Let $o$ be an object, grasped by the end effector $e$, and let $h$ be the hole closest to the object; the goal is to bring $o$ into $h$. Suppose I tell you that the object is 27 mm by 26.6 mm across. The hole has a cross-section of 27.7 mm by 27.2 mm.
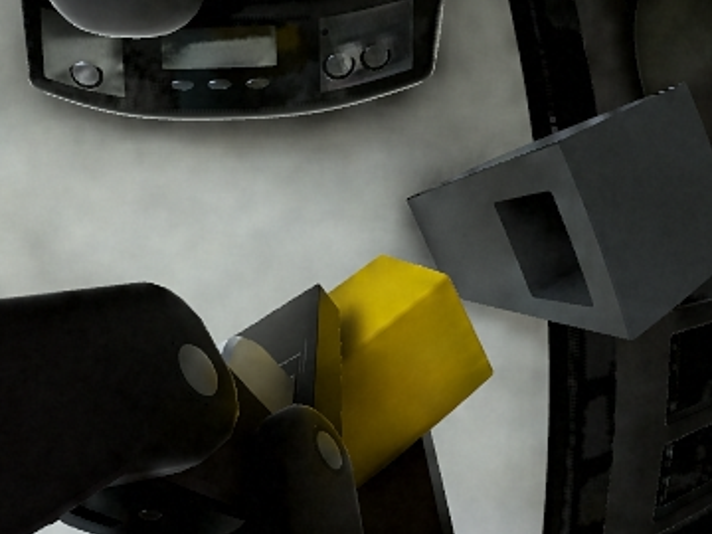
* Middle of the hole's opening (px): (540, 250)
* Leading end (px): (437, 310)
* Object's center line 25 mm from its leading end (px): (346, 382)
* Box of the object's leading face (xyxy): [381, 251, 497, 374]
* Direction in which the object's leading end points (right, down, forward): [0.79, -0.57, 0.25]
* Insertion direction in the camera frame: [0.89, -0.43, 0.13]
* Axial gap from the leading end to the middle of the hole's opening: 29 mm
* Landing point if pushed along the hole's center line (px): (541, 252)
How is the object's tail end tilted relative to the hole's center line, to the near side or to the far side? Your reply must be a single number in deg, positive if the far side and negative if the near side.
-5
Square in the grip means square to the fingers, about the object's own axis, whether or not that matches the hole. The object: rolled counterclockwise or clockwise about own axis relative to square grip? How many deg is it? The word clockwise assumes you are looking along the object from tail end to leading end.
Clockwise, 1 degree
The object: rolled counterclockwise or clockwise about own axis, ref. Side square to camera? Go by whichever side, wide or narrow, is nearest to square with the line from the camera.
Clockwise
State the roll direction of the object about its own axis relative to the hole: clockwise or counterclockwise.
Clockwise
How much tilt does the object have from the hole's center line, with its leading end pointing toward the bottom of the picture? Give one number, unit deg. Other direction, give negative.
-11
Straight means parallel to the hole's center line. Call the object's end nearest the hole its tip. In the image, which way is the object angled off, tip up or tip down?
Tip up
